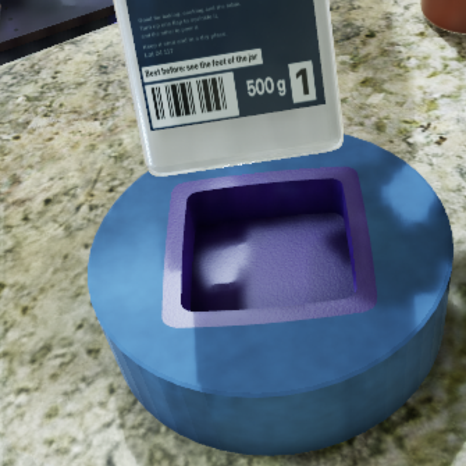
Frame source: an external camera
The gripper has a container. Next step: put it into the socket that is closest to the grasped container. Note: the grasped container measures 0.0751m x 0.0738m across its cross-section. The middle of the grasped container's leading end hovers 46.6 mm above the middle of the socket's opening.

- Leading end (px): (249,152)
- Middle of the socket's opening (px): (265,241)
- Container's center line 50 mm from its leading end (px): (229,20)
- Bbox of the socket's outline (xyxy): [178, 175, 360, 315]
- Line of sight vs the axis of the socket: 44°
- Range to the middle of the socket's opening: 33.6 cm
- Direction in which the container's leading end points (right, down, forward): [0.15, 0.94, 0.31]
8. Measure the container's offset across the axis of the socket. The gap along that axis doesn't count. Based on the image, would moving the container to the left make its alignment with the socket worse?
Yes
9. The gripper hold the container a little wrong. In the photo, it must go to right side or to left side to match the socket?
Right side
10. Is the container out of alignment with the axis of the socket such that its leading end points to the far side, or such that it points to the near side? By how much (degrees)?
Near side, 32°
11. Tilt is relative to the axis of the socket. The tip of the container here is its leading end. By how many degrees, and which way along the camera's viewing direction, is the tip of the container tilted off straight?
32° toward the camera
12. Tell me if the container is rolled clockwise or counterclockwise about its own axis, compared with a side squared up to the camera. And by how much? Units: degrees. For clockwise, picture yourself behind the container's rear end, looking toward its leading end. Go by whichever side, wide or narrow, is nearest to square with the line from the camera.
Clockwise, 4°
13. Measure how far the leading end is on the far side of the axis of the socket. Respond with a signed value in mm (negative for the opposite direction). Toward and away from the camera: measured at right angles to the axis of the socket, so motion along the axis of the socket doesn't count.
5.2
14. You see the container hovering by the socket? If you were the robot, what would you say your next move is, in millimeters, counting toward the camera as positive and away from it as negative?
+5.2 mm
